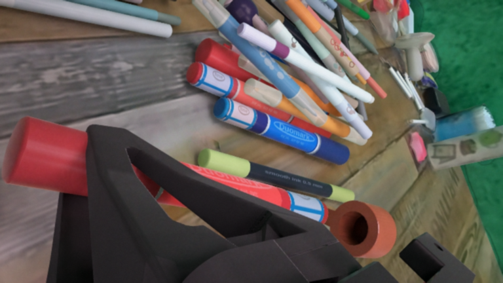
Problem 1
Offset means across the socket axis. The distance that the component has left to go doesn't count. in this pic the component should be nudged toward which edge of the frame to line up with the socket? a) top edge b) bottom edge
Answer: b
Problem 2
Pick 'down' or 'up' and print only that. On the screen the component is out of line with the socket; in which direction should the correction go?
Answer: down
